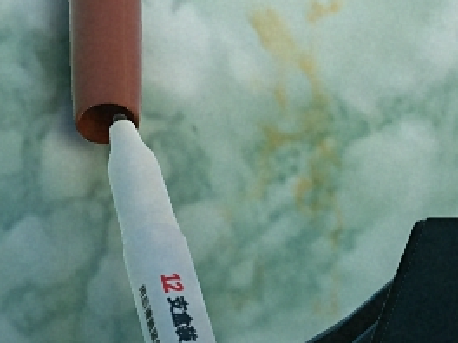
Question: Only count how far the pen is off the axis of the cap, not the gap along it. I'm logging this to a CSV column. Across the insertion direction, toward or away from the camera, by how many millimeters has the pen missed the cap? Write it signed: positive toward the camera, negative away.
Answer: 4.6
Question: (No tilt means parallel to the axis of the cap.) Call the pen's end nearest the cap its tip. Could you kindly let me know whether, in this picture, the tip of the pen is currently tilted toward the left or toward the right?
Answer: The tip is tilted toward the left.
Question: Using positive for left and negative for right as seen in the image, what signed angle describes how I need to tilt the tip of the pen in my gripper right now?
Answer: -9.1°
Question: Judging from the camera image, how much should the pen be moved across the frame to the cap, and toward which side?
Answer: 1.8 mm toward the left
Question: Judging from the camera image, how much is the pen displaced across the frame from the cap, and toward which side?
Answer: 1.8 mm toward the right
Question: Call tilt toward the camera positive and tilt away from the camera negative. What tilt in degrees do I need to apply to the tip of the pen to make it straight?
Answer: +7.7°
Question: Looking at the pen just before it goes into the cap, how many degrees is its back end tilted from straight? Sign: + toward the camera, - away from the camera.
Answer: +7.7°
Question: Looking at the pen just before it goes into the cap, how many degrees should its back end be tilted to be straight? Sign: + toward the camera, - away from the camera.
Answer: -7.7°
